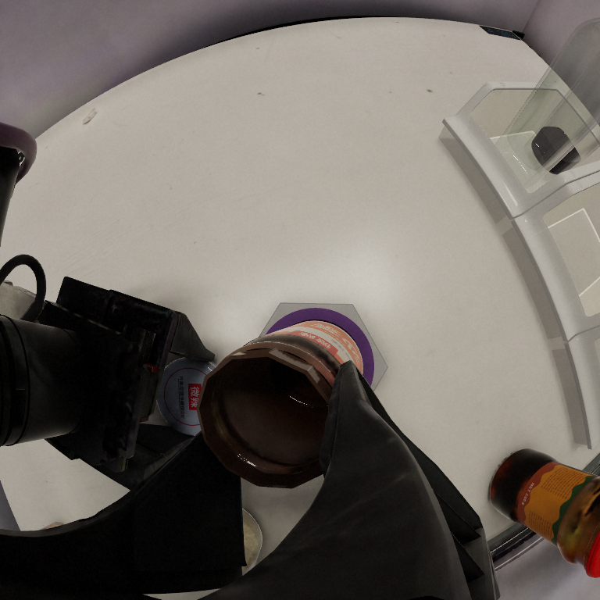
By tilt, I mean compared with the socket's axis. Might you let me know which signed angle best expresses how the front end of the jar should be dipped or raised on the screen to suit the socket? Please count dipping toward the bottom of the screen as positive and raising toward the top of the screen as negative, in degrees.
+12°
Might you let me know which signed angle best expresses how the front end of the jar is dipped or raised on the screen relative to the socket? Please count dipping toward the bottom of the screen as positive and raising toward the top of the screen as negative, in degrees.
-12°
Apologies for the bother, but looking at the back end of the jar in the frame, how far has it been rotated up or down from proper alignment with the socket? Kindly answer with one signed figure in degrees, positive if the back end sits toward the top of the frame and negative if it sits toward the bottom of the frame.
-12°
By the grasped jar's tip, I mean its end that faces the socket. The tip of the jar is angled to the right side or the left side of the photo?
It is angled to the right side.
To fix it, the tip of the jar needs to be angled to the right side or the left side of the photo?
It needs to be angled to the left side.
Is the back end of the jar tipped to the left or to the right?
left
